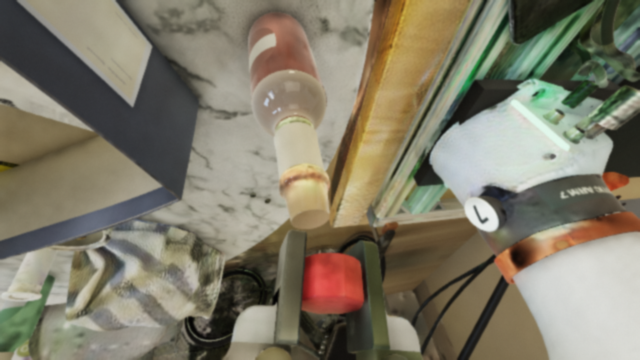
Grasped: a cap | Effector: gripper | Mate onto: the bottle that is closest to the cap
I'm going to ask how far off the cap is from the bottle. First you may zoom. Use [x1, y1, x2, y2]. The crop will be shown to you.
[200, 150, 410, 360]
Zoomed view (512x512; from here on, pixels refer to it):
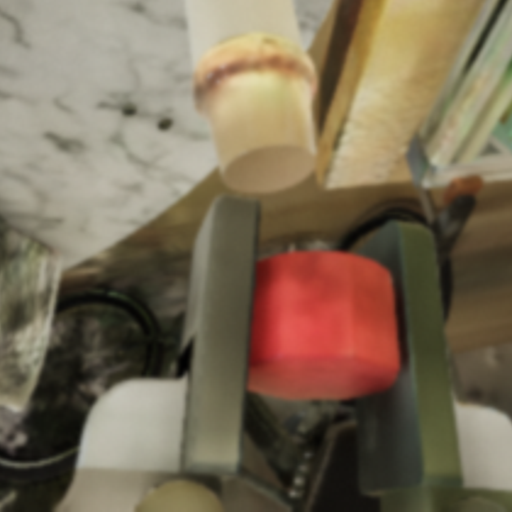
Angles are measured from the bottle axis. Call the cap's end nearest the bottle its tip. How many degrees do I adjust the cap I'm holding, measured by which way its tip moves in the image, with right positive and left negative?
-11°
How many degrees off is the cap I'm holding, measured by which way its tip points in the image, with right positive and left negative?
11°
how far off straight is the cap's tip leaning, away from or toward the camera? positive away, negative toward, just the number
+3°
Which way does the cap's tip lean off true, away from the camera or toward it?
Away
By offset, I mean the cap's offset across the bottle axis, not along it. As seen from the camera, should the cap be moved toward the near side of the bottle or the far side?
far
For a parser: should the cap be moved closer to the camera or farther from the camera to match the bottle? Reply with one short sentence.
It should be moved farther from the camera.
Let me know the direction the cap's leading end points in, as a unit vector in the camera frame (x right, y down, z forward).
[0.01, -0.77, 0.63]
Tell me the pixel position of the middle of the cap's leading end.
(315, 282)
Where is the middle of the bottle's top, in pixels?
(269, 170)
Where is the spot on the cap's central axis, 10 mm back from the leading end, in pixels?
(315, 348)
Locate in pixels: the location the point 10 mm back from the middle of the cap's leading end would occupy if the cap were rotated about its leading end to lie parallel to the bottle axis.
(328, 347)
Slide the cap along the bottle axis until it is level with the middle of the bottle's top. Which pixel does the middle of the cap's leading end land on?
(287, 151)
